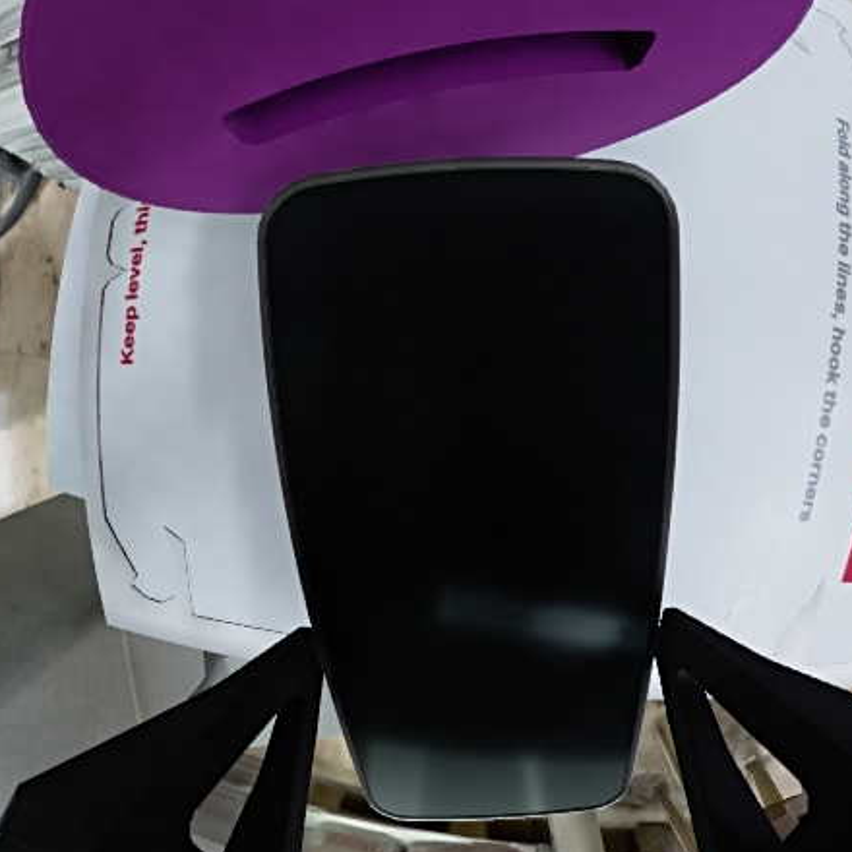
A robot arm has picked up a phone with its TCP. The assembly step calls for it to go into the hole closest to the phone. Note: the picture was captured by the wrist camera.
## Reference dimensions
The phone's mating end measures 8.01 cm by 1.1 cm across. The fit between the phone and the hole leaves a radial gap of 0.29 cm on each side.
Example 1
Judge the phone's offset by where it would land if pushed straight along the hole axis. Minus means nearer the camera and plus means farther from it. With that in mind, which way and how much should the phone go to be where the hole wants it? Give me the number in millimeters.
-1.8 mm
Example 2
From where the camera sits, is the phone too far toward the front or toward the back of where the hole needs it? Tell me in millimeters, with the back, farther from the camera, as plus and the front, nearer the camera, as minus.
+1.8 mm
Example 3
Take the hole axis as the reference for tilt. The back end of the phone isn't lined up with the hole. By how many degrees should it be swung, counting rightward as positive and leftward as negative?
+10.6°
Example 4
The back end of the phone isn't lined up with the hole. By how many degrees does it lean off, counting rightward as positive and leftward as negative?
-10.6°
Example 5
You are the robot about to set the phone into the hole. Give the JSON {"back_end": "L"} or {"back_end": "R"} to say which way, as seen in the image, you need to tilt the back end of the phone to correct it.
{"back_end": "R"}
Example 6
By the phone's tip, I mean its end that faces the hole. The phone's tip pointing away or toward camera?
toward
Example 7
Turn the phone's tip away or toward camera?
away
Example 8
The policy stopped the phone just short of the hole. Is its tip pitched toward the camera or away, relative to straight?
Its tip is pitched toward the camera.
